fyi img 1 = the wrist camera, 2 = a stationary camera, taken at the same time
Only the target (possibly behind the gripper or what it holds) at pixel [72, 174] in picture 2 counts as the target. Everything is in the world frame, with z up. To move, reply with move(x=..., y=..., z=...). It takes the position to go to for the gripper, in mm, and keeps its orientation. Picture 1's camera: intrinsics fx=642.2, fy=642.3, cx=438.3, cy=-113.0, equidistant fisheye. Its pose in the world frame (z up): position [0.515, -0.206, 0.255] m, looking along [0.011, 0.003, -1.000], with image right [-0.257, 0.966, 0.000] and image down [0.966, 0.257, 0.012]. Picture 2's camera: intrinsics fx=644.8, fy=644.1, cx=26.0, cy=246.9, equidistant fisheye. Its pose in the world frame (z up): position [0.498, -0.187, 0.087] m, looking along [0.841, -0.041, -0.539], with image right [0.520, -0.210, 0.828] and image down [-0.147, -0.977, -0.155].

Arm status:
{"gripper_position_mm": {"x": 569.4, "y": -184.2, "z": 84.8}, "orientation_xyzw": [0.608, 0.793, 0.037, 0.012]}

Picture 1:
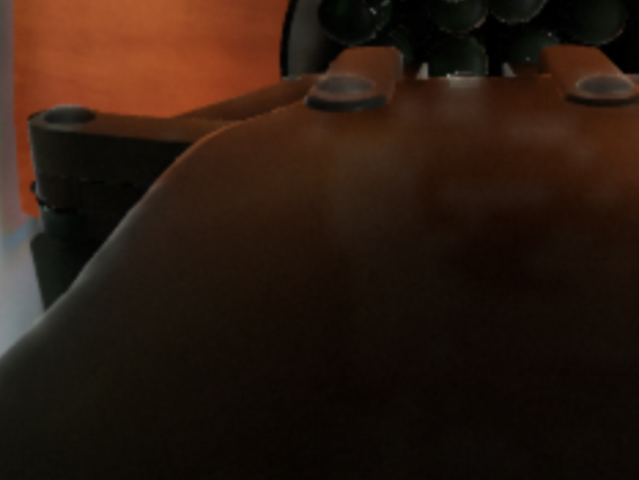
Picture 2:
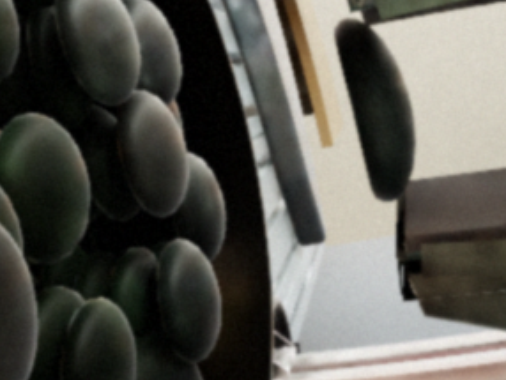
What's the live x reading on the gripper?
569.4 mm
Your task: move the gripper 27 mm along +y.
move(x=569.4, y=-157.2, z=84.8)
